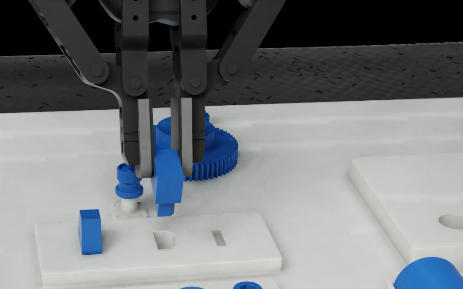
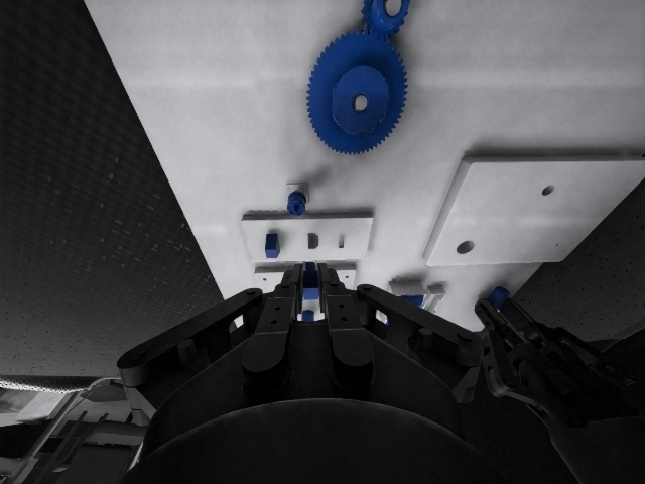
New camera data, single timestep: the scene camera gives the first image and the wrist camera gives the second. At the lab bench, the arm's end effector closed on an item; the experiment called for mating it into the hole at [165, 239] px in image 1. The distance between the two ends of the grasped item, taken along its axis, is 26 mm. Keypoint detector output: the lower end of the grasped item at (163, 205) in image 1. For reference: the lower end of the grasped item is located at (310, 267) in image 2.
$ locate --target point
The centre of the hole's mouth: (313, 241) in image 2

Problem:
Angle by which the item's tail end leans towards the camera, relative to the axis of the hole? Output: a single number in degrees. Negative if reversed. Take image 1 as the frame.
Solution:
13
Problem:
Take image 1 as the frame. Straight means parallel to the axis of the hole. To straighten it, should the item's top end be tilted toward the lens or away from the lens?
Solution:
Away from the lens, 13 degrees.
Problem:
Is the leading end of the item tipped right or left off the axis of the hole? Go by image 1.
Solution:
left
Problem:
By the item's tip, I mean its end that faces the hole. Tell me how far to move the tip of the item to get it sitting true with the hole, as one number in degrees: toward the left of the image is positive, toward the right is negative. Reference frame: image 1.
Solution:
-3°
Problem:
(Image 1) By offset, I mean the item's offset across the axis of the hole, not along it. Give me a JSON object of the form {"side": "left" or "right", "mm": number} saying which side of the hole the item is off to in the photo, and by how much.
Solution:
{"side": "left", "mm": 1.2}
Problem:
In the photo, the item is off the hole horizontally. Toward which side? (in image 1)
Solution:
The left side
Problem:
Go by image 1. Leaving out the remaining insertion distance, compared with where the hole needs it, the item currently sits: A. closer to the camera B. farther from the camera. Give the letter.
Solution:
A
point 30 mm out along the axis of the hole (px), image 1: (166, 185)
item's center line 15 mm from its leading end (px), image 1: (166, 181)
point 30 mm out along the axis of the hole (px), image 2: (313, 263)
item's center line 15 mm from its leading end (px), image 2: (310, 282)
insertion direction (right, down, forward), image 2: [-0.05, -0.60, 0.80]
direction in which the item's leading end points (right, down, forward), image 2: [-0.06, -0.77, 0.64]
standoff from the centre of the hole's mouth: 24.7 mm
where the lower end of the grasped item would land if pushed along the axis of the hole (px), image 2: (310, 249)
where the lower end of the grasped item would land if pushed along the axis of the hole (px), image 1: (162, 249)
